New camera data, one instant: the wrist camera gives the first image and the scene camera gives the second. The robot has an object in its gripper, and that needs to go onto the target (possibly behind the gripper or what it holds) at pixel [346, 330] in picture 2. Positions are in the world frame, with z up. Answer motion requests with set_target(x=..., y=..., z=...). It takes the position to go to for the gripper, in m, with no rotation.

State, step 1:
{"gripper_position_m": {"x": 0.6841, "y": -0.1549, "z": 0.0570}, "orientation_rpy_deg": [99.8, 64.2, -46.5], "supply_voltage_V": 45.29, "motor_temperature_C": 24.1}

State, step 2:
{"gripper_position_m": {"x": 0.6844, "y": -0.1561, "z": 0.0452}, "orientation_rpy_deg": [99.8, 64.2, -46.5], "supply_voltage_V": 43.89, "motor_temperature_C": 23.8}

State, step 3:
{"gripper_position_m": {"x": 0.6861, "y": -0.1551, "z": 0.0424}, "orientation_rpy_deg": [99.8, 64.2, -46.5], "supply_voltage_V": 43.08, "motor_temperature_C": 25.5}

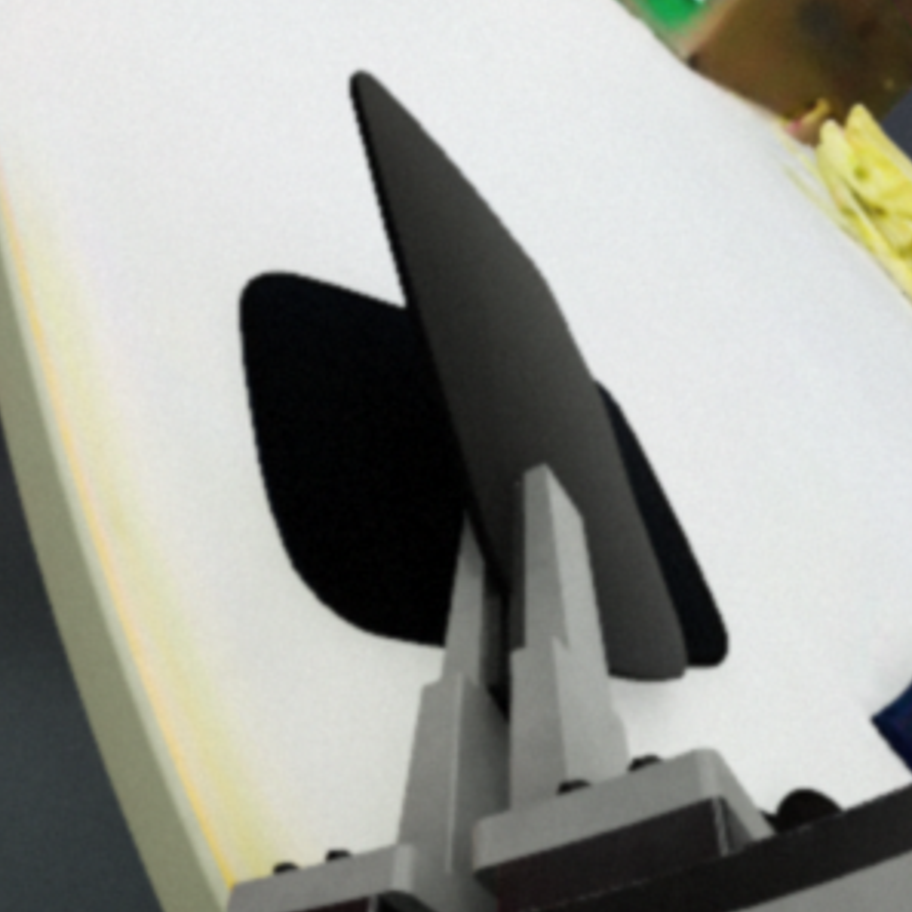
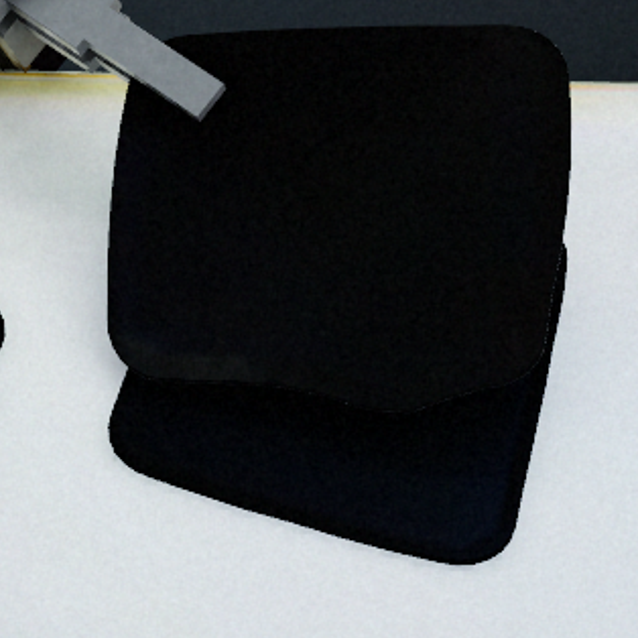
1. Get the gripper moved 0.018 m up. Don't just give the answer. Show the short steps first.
Now at {"x": 0.6861, "y": -0.1551, "z": 0.0424}
Move by {"x": 0.0000, "y": 0.0000, "z": 0.0180}
x: 0.6861 + 0.0000 = 0.6861
y: -0.1551 + 0.0000 = -0.1551
z: 0.0424 + 0.0180 = 0.0604
Answer: set_target(x=0.6861, y=-0.1551, z=0.0604)
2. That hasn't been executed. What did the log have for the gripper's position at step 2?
{"x": 0.6844, "y": -0.1561, "z": 0.0452}
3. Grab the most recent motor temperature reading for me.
25.5 C
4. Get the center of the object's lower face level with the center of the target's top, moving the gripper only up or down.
set_target(x=0.6861, y=-0.1551, z=0.0094)
